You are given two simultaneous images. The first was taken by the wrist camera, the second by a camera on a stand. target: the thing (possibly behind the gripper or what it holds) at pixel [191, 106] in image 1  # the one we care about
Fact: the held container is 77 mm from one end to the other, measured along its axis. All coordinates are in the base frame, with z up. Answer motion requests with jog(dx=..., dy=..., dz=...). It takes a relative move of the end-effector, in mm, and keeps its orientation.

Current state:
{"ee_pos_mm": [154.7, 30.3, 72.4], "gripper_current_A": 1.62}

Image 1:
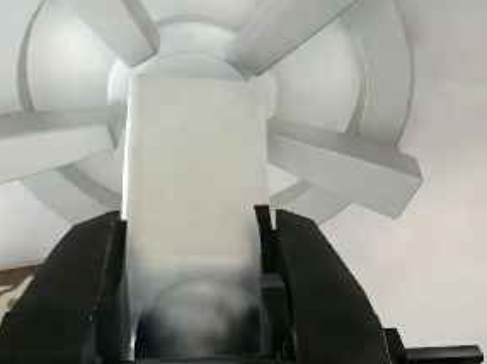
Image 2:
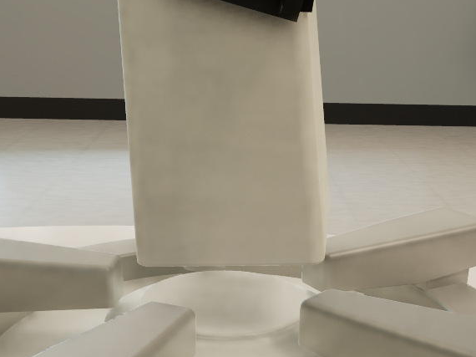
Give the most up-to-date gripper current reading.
1.62 A
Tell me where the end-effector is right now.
[154.7, 30.3, 72.4]
